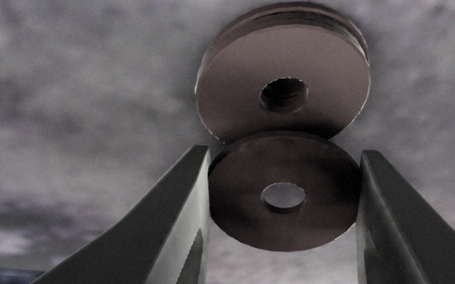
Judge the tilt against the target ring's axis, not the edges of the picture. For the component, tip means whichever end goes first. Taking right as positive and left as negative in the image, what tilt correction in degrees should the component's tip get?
-8°
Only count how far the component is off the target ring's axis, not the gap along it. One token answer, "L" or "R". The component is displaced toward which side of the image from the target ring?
L
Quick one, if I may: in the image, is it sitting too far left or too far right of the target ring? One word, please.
left
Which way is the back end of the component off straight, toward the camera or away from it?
Toward the camera, by 9°.
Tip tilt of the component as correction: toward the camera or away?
As correction, the tip should be tilted 9° toward the camera.
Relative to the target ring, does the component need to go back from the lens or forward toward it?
Forward toward the lens, 19.0 mm.
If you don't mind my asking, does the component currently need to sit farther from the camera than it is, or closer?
closer
